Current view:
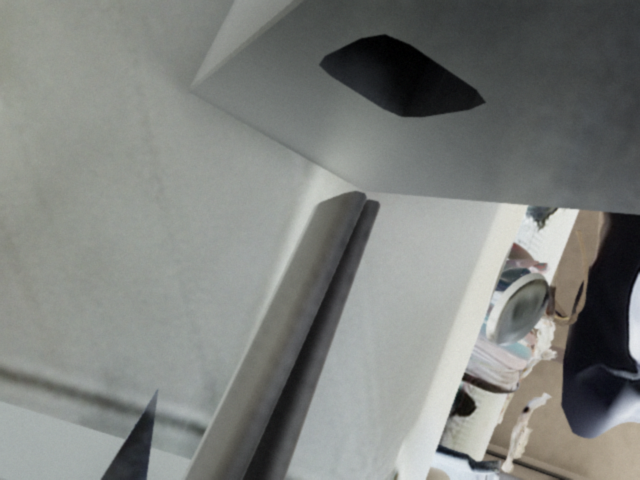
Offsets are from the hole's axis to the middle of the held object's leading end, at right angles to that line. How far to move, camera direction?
8 mm toward the camera.
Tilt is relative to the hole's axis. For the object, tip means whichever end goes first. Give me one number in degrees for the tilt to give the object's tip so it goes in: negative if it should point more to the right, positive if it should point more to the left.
-3.5°
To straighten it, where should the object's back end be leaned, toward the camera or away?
It should be leaned away from the camera.
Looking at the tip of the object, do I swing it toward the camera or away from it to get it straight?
Toward
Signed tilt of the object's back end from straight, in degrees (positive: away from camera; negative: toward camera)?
-13.0°
